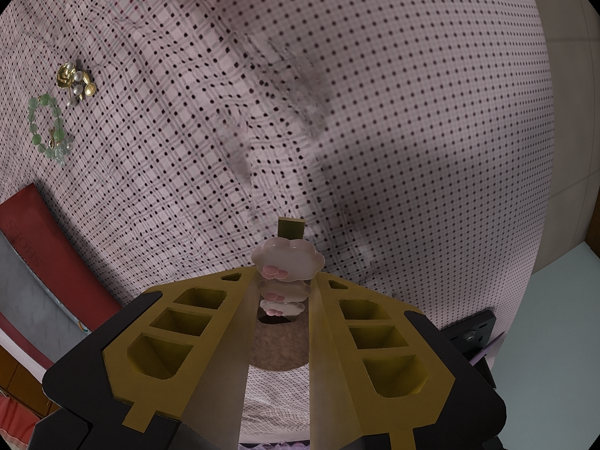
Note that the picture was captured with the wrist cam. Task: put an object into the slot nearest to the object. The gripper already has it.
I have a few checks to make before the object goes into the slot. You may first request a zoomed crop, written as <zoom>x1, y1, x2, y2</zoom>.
<zoom>230, 240, 330, 340</zoom>
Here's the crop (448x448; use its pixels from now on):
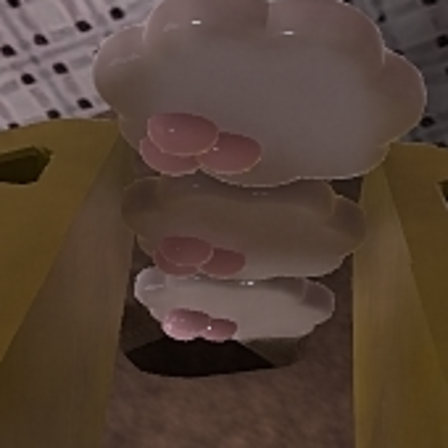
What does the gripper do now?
Tilt the object's back end 5° down in the image, pivoting on its leading end. Move the object 2.2 mm left. Then push it straight in.
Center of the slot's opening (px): (208, 332)
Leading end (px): (230, 328)
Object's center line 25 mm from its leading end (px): (240, 255)
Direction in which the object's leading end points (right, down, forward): [-0.10, 0.57, 0.82]
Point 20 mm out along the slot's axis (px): (214, 295)
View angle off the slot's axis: 10°
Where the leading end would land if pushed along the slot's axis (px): (229, 333)
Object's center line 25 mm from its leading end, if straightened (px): (244, 278)
